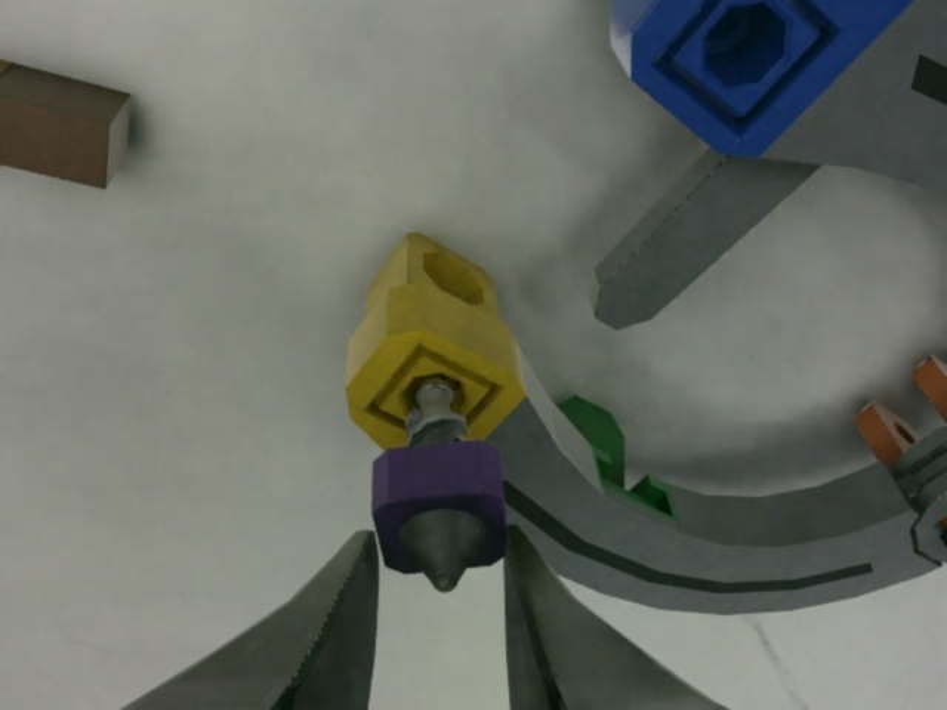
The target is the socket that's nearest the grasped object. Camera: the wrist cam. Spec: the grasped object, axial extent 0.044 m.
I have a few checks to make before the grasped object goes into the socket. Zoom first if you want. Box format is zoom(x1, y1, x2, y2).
zoom(310, 270, 580, 540)
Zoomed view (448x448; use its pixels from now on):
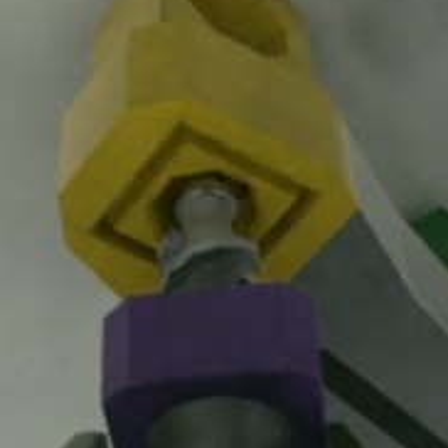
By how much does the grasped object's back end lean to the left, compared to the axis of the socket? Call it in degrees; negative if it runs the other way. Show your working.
Leading end at (205, 193)
30 mm back along its center line: (217, 406)
If it were straight, that would be at (212, 391)
The difference has a component of 4.7 px to the right
At about 10.09 px/mm, that's 4.7 / 10.09 = 0.5 mm
Its back end leans asin(0.5 / 30) = 1° that way, so its leading end points to the left
Answer: -1
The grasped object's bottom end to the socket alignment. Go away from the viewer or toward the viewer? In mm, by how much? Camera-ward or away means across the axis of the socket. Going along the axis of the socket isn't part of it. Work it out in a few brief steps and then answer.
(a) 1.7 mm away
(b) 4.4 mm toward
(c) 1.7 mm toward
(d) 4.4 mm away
Leading end at (205, 193), socket at (205, 214)
Gap along the axis ≈ 1.2 mm
Pushed straight in, it lands at (205, 186)
Its miss has a component of 28.3 px toward the viewer
Scale that way ≈ 6.43 px/mm
Offset = 28.3 / 6.43 = 4.4 mm
Answer: d
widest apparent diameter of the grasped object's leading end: 54 px
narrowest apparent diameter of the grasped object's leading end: 38 px
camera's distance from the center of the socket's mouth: 16.4 cm
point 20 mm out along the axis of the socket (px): (209, 339)
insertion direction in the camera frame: [-0.06, -0.62, 0.78]
